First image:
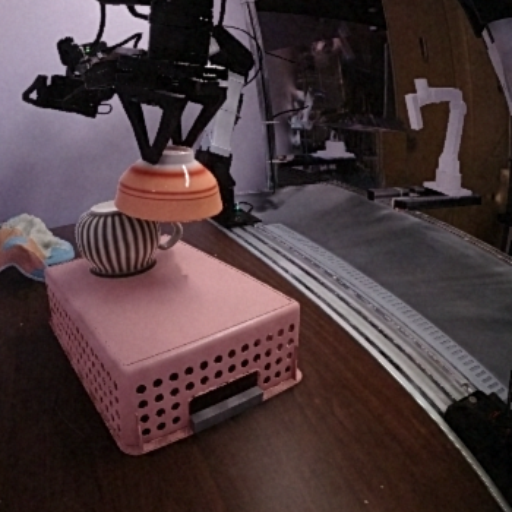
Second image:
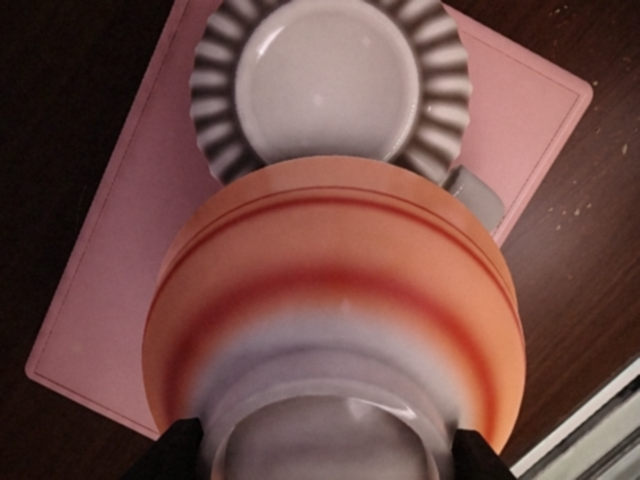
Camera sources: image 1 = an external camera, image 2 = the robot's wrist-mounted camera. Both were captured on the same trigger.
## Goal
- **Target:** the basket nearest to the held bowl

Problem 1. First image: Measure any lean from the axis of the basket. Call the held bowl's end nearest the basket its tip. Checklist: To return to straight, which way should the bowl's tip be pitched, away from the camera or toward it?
The tip should be pitched 4° toward the camera.

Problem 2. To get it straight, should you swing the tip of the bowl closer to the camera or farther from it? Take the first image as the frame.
closer

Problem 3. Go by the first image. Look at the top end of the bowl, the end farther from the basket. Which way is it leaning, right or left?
Right

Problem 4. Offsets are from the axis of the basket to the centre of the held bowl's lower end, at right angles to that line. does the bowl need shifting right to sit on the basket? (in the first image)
no

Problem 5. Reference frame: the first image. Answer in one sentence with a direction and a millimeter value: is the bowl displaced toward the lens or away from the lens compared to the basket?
It is displaced 15 mm away from the lens.

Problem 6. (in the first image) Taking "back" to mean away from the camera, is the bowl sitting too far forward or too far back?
too far back

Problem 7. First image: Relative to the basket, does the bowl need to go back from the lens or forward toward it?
Forward toward the lens, 15 mm.
